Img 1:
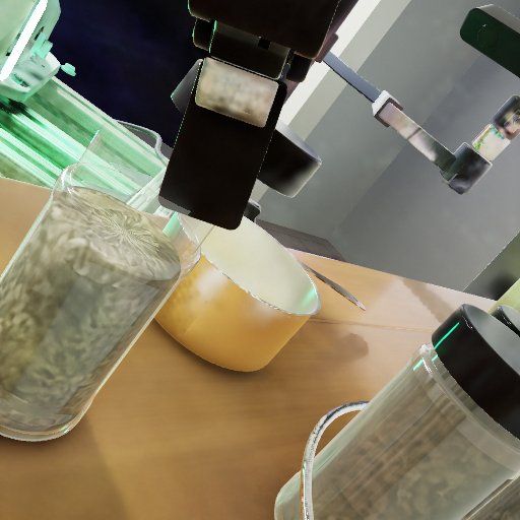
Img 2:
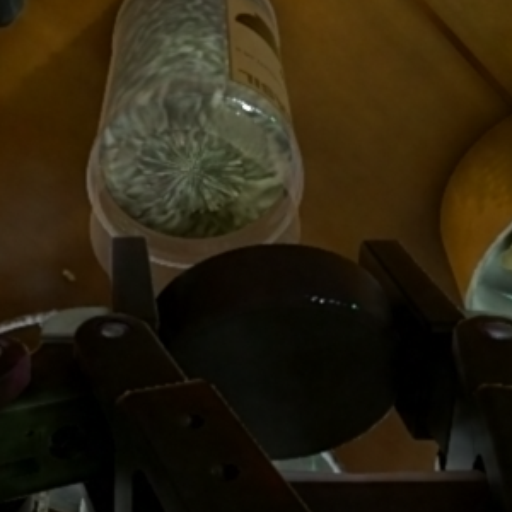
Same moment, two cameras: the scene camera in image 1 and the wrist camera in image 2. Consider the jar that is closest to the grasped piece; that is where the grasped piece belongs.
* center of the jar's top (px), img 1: x=137, y=209
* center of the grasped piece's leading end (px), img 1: x=234, y=146
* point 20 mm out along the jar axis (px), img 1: x=176, y=152
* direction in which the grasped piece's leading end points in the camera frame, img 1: [-0.63, 0.73, 0.25]
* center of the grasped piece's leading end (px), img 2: x=265, y=332
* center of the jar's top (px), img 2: x=193, y=190
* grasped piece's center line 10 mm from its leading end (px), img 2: x=273, y=375
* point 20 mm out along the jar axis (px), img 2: x=193, y=253
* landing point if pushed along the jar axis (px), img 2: x=256, y=238
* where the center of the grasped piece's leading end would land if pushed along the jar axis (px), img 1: x=181, y=219
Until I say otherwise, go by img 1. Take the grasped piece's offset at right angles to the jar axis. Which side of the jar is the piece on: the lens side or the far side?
the far side
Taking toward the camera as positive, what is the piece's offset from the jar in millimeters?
-13.5 mm
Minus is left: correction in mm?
-11.9 mm
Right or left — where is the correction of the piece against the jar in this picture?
Left
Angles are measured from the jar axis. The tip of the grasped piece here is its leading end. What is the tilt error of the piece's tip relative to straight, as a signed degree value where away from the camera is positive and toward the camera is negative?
-5°
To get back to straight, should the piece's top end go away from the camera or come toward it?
Toward
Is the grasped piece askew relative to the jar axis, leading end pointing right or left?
left
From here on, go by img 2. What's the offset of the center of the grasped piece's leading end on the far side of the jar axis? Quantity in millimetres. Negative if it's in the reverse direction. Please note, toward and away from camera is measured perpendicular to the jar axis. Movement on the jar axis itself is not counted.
13.1
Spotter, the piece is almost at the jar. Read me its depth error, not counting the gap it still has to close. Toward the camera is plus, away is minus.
-13.1 mm
